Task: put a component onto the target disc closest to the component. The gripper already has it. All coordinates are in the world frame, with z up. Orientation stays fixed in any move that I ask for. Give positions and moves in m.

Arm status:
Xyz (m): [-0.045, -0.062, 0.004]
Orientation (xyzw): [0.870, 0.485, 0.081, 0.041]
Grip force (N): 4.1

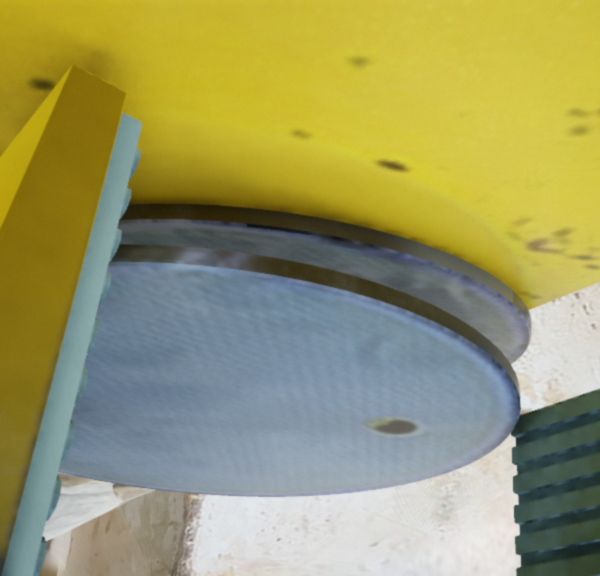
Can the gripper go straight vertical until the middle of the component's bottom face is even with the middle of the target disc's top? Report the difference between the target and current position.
[0.000, 0.000, -0.014]
